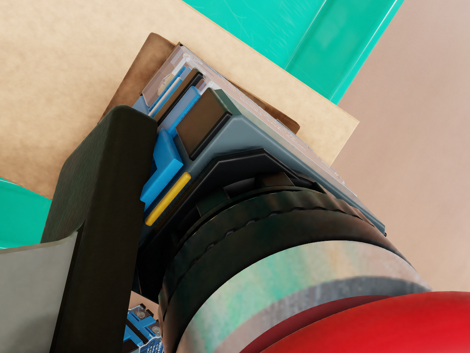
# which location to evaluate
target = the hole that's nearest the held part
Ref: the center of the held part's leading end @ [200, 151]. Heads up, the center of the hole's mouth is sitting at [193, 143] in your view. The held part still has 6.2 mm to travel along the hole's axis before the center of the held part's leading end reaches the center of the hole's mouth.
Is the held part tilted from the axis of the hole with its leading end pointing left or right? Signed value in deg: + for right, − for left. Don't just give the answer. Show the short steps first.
Leading end at [200, 151]
50 mm back along its center line: [285, 314]
If it were straight, that would be at [311, 278]
The difference has a component of 23.9 px left
At about 7.87 px/mm, that's 23.9 / 7.87 = 3.0 mm
Its rear end leans asin(3.0 / 50) = 3° that way, so its leading end points right
Final answer: 3
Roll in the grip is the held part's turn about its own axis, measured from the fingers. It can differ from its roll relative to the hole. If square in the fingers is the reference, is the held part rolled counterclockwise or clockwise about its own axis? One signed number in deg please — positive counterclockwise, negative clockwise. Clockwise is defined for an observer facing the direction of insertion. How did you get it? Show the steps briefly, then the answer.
Across its leading end, its midline runs from [156, 204] to [246, 95]
Square in the fingers, that would run from [163, 208] to [239, 90]
So it's rolled about 7° clockwise
Final answer: -7
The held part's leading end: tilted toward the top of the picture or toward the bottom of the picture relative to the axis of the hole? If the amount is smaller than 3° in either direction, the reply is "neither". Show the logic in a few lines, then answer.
Leading end at [200, 151]
50 mm back along its center line: [285, 314]
If it were straight, that would be at [311, 278]
The difference has a component of 33.9 px toward the bottom of the picture
At about 7.28 px/mm, that's 33.9 / 7.28 = 4.7 mm
Its rear end leans asin(4.7 / 50) = 5° that way, so its leading end points toward the top of the picture
Final answer: Up
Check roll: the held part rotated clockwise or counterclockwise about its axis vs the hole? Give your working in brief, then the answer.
Across its leading end, its midline runs from [156, 204] to [246, 95]
Matched to the hole, that would run from [162, 207] to [241, 91]
So it's rolled about 6° clockwise
Final answer: Clockwise
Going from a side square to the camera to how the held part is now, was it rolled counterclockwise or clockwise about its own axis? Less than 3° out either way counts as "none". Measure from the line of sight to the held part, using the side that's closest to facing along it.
Counterclockwise
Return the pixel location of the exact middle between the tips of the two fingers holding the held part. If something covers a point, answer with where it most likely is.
[225, 183]
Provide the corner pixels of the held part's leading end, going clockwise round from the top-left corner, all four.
[178, 40], [305, 143], [218, 242], [85, 160]
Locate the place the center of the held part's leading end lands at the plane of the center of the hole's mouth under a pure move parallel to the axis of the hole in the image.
[192, 142]
